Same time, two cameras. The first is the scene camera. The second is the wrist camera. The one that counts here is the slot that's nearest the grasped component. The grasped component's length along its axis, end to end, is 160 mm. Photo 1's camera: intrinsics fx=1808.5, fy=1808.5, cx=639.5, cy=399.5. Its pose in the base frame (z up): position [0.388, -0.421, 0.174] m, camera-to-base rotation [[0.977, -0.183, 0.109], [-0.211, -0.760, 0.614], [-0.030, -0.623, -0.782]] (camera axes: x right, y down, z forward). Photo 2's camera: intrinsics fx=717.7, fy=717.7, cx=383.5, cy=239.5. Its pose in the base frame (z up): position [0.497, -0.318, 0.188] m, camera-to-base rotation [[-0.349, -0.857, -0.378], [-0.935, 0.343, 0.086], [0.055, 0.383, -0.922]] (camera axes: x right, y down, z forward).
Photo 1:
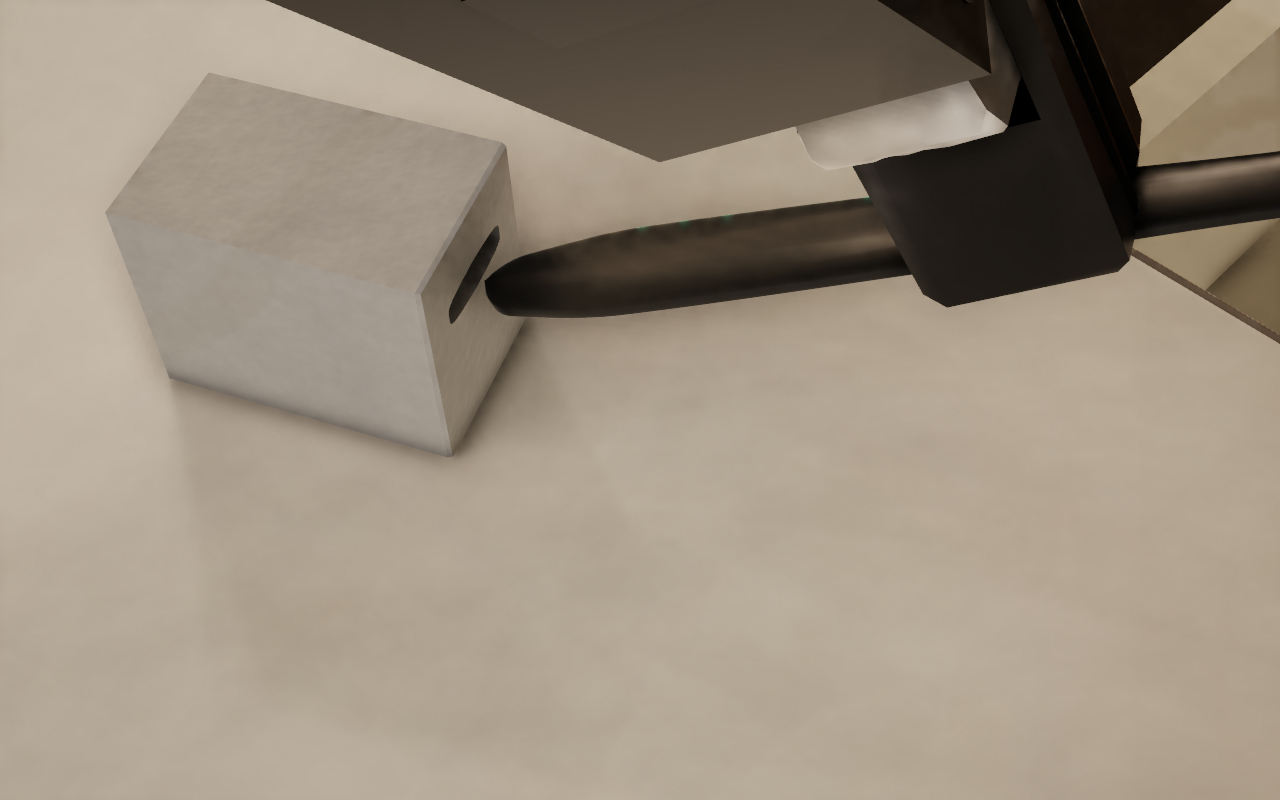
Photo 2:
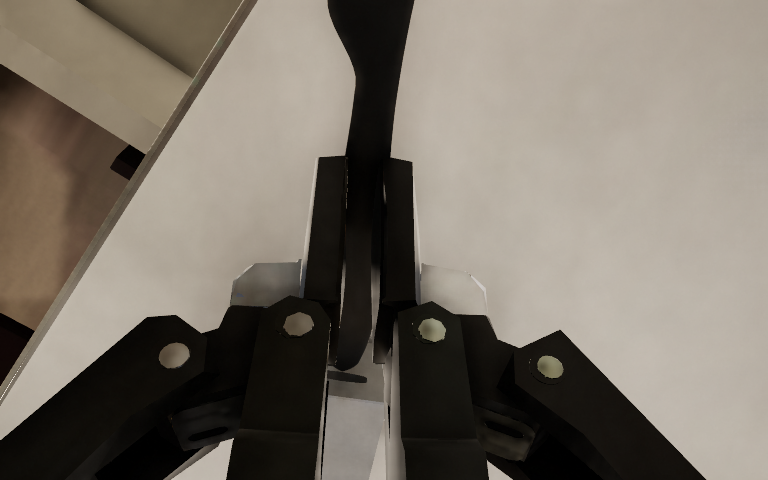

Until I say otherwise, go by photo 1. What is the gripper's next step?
Tilt the grasped component's rear end 19.2° toward the bottom of the picture and 14.0° away from the viewer, pivoting on its leading end. Shift the grasped component 1.3 mm toward the top of the picture and 1.4 mm toward the viewer. Then push it straight in.
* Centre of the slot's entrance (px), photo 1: (474, 274)
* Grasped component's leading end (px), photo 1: (489, 289)
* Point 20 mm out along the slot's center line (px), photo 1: (637, 315)
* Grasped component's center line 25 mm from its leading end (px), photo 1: (682, 262)
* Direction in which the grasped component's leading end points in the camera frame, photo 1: [-0.89, 0.09, 0.45]
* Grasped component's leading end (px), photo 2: (342, 367)
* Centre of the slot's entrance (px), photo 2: (341, 376)
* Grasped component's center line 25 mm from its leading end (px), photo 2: (348, 309)
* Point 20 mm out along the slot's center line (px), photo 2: (355, 312)
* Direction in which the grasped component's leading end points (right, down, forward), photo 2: [-0.10, 0.70, 0.70]
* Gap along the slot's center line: 1.7 mm
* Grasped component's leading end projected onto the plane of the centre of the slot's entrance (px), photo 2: (341, 372)
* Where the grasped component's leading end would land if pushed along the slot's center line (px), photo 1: (476, 286)
